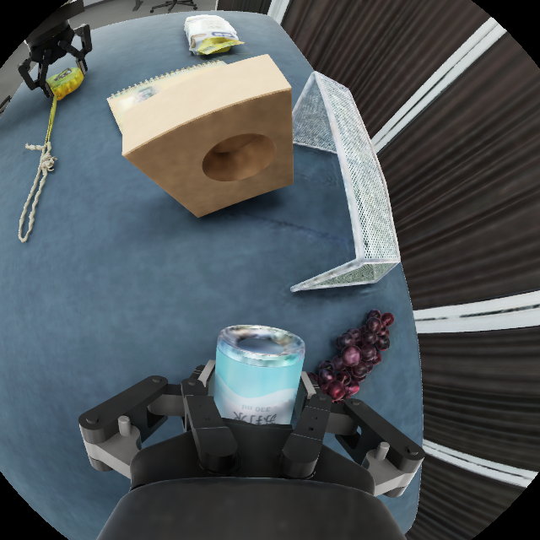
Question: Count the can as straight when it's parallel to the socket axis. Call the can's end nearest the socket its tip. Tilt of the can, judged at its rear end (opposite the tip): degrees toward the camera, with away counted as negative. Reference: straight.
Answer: -12°

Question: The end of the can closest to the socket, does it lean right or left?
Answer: It leans right.

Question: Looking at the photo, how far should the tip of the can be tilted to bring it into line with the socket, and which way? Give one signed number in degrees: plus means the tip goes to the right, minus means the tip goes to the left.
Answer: -25°

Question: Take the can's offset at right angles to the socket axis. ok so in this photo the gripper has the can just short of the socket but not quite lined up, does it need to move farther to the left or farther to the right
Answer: farther to the right

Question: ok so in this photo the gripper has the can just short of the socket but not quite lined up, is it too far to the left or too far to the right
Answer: too far to the left

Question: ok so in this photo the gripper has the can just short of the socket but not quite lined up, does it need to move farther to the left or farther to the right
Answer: farther to the right
